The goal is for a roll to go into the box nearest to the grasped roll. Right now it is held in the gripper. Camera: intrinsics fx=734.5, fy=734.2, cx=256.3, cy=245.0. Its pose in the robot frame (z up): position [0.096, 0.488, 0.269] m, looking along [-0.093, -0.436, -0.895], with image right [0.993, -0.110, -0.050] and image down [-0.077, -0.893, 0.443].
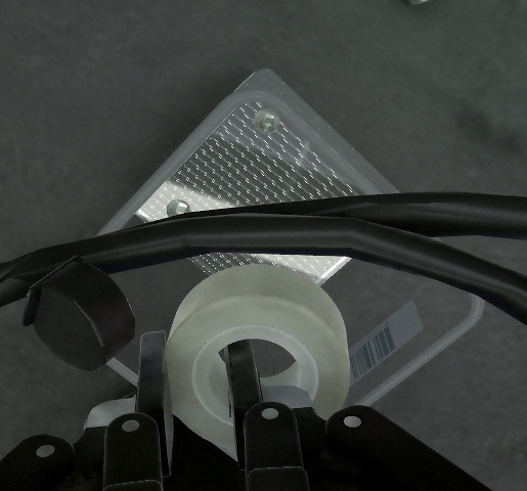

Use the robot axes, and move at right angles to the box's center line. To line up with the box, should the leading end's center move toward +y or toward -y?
+y
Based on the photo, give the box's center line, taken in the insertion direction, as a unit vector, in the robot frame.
[0.00, 0.00, -1.00]
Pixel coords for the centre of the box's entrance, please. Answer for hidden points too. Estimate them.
[260, 307]
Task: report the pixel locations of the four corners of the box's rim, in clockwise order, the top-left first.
[252, 88], [485, 306], [267, 474], [43, 308]
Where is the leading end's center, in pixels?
[254, 342]
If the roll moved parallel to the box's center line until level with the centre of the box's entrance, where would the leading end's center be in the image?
[255, 333]
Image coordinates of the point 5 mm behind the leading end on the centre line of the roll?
[253, 351]
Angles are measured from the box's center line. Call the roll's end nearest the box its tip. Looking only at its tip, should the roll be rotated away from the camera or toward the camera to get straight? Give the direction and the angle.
Toward the camera, 2°
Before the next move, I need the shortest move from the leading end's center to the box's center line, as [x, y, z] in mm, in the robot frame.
[2.6, 9.1, 0.0]
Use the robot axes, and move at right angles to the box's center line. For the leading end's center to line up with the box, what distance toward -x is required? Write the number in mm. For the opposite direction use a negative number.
-2.6
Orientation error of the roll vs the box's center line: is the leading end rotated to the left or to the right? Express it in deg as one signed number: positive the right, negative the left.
0
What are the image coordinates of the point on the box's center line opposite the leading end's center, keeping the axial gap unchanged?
[259, 316]
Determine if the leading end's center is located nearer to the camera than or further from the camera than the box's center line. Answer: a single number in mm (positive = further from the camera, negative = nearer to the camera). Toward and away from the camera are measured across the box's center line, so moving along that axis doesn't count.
9.5
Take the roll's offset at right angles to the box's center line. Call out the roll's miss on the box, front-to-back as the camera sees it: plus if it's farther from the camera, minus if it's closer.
+9.5 mm
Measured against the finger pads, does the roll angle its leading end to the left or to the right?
Right
